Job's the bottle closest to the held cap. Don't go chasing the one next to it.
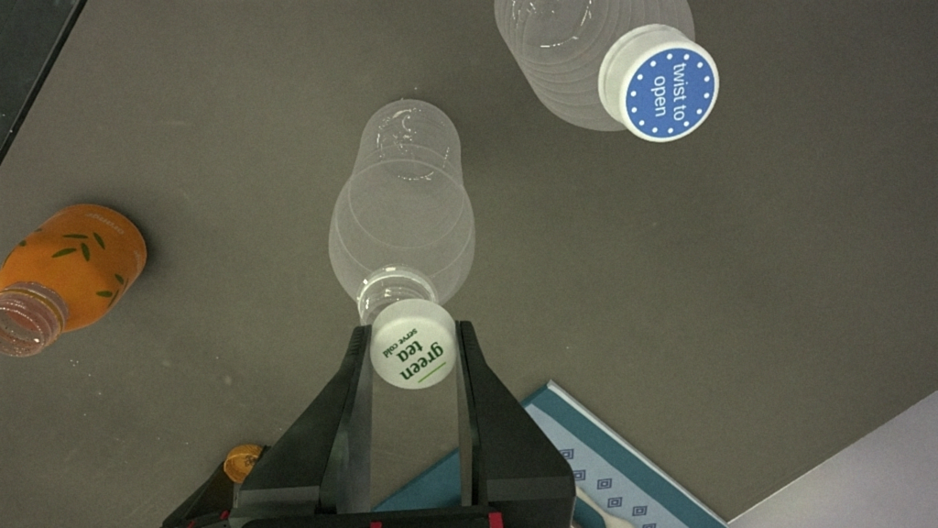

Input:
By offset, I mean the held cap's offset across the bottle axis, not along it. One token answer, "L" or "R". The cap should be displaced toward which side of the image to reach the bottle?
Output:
L
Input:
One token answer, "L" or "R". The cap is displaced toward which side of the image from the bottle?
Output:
R
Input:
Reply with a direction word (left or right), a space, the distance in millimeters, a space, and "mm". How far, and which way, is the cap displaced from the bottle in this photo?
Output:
right 7.0 mm
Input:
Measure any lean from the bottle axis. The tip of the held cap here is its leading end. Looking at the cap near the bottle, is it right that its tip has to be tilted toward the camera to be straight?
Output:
Yes
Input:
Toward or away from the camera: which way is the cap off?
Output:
Toward the camera
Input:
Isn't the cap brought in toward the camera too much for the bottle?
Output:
Yes
